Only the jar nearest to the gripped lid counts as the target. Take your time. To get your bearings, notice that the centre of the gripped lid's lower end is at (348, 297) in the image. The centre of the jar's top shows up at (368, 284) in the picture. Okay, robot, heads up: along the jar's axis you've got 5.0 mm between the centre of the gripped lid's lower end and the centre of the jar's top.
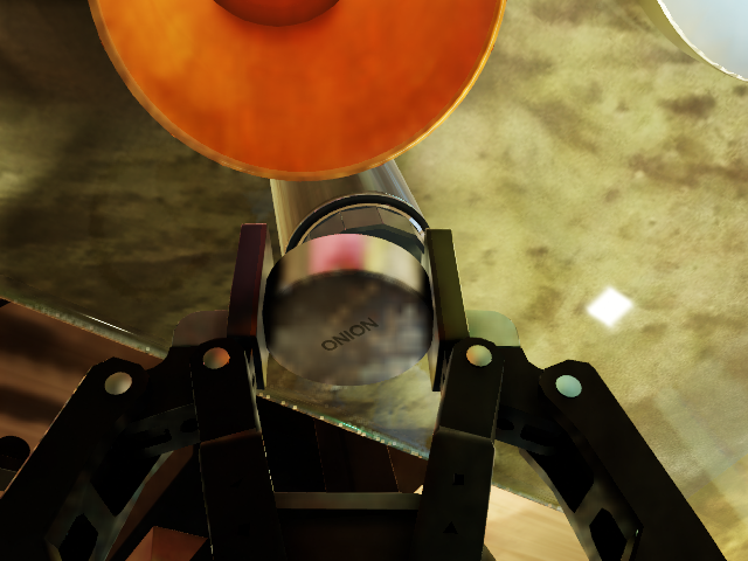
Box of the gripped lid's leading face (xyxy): [264, 233, 431, 351]
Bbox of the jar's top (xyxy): [298, 223, 434, 338]
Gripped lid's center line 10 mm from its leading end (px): (348, 326)
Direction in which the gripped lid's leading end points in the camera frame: [-0.03, -0.69, 0.72]
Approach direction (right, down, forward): [-0.20, -0.57, 0.80]
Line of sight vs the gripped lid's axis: 45.1°
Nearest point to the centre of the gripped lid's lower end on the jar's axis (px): (371, 295)
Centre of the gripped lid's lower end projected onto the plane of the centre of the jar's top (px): (345, 286)
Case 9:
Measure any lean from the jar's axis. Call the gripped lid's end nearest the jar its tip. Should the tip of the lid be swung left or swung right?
It should be swung left.
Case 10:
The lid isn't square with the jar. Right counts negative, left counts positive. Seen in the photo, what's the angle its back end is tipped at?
11.3°
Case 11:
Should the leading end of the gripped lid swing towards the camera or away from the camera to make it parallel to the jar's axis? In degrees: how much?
5.6° away
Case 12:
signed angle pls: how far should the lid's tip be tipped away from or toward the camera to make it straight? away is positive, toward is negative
+5.6°
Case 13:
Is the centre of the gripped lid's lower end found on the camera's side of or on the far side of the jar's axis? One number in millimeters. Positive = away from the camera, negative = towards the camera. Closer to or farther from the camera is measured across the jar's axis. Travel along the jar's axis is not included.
-1.5
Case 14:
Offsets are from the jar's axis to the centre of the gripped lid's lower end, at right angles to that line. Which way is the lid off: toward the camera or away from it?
Toward the camera, 1.5 mm.
